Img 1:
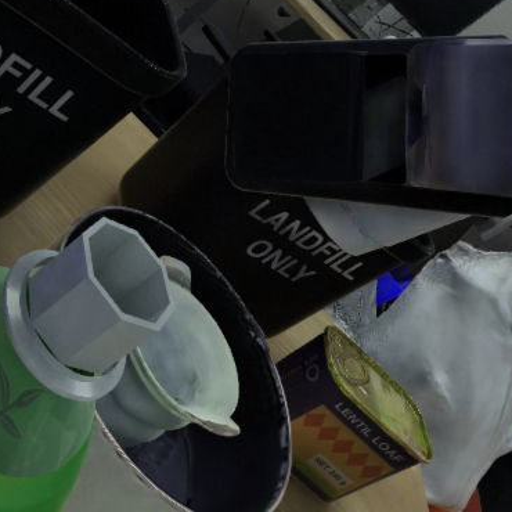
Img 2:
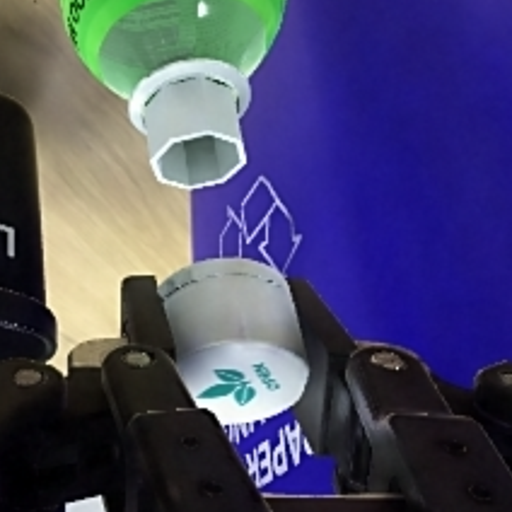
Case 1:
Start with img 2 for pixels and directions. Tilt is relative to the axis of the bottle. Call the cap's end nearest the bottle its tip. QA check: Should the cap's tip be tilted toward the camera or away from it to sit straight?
The tip should be tilted 13.1° toward the camera.
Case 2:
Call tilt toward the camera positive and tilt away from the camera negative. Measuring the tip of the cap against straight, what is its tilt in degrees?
-13.1°
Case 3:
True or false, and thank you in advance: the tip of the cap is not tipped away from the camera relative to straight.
False
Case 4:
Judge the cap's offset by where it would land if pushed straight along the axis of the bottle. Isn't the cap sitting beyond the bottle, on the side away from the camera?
No
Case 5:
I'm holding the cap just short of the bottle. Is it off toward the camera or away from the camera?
It's off toward the camera.
